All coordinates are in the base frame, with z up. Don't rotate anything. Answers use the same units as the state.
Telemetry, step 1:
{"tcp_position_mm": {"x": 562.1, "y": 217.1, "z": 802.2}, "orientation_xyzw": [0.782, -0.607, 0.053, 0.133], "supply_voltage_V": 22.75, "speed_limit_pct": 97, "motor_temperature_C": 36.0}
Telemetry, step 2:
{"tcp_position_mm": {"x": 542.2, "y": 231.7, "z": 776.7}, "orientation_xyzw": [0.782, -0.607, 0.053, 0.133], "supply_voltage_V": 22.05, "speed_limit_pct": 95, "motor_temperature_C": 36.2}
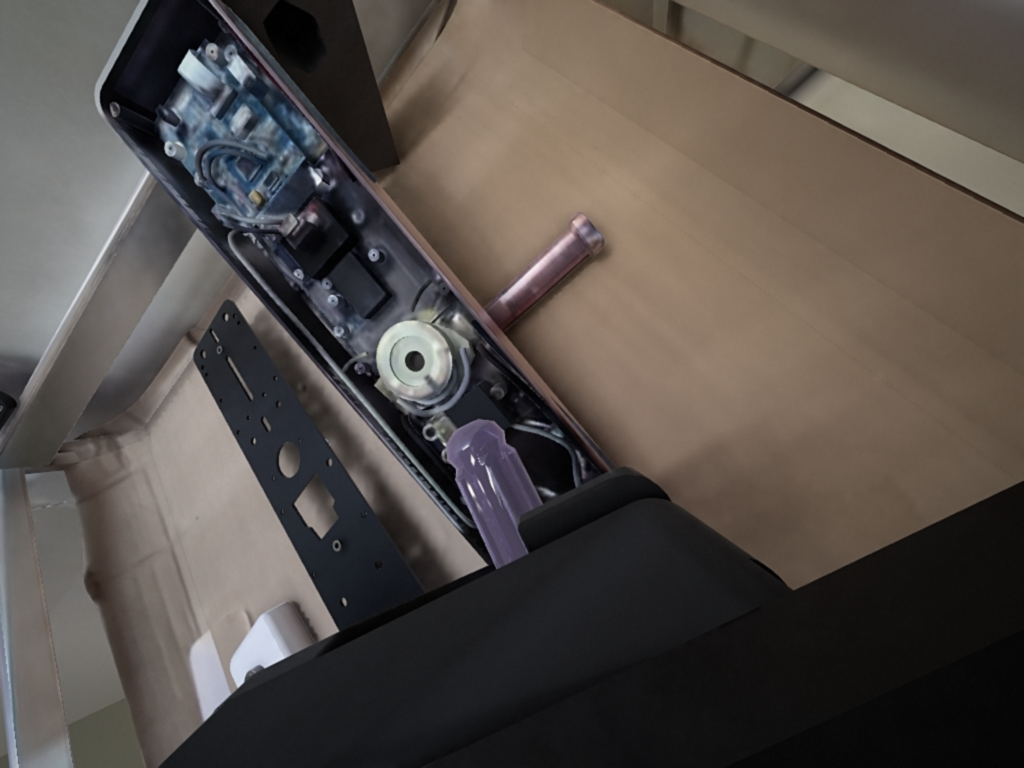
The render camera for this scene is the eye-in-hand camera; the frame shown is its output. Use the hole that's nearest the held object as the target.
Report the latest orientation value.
[0.782, -0.607, 0.053, 0.133]

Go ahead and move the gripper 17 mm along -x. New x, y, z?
{"x": 525.2, "y": 231.7, "z": 776.7}

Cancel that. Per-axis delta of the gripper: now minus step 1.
{"x": -19.9, "y": 14.6, "z": -25.5}

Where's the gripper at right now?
{"x": 542.2, "y": 231.7, "z": 776.7}
